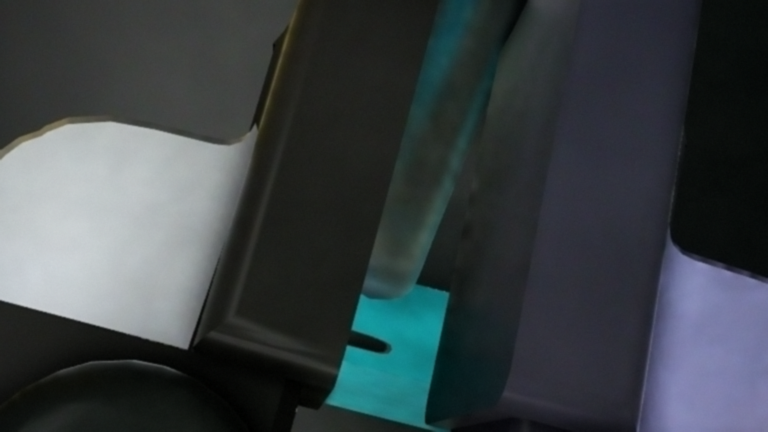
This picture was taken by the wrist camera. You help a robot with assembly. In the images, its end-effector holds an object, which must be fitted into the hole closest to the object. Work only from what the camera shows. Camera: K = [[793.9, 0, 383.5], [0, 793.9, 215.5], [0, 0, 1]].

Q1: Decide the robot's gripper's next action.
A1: Tilt the object's back end 5° away from the viewer, pivoting on its leading end. Move the object 0.8 mm to the left and 2.2 mm toward the viewer. Then guide it straight in.
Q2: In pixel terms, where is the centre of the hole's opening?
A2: (346, 336)
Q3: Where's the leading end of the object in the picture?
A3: (361, 292)
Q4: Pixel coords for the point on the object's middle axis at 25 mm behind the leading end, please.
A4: (378, 241)
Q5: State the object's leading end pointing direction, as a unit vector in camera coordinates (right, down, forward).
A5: [-0.12, 0.38, 0.92]
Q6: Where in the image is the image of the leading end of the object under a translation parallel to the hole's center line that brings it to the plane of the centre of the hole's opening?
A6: (353, 327)
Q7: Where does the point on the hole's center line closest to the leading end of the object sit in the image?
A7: (354, 302)
